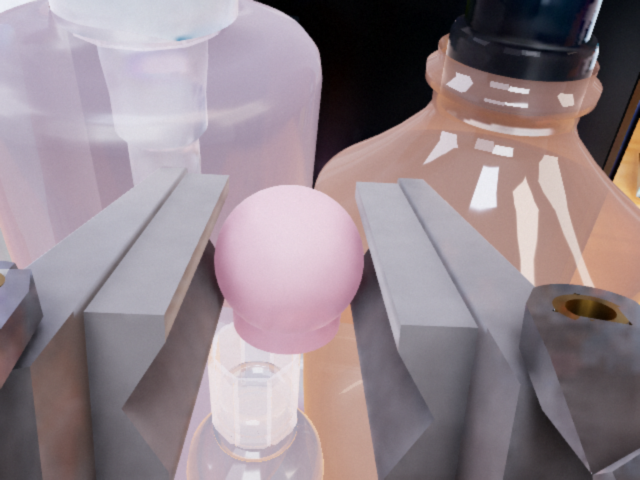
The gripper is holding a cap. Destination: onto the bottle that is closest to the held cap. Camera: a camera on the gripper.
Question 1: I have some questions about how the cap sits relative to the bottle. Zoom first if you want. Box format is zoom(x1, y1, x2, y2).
zoom(90, 100, 470, 480)
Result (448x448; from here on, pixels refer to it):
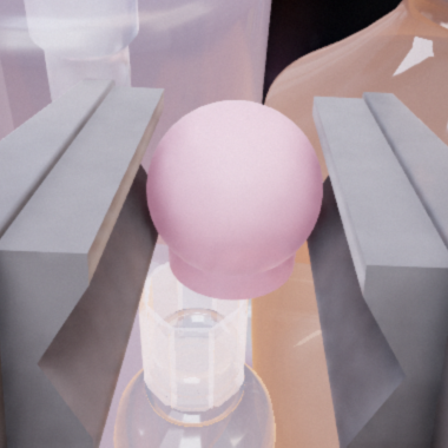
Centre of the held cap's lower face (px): (231, 259)
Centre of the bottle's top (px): (195, 291)
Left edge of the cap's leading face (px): (168, 258)
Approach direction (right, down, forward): [-0.06, 0.78, 0.62]
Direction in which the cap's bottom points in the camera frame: [-0.06, 0.86, 0.51]
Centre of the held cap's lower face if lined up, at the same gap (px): (194, 245)
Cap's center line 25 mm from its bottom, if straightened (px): (236, 127)
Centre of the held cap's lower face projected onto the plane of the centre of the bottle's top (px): (230, 305)
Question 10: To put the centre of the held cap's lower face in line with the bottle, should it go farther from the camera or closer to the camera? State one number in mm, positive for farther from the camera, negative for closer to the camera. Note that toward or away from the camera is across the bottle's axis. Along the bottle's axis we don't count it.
+2.9
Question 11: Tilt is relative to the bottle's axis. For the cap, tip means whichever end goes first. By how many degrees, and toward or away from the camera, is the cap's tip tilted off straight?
8 degrees, toward the camera.
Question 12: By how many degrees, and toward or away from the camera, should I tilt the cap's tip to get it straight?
8 degrees, away from the camera.
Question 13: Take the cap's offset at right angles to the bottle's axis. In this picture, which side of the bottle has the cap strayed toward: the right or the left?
It has strayed toward the right.
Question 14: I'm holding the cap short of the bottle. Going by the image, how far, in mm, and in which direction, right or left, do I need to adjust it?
5.8 mm, left
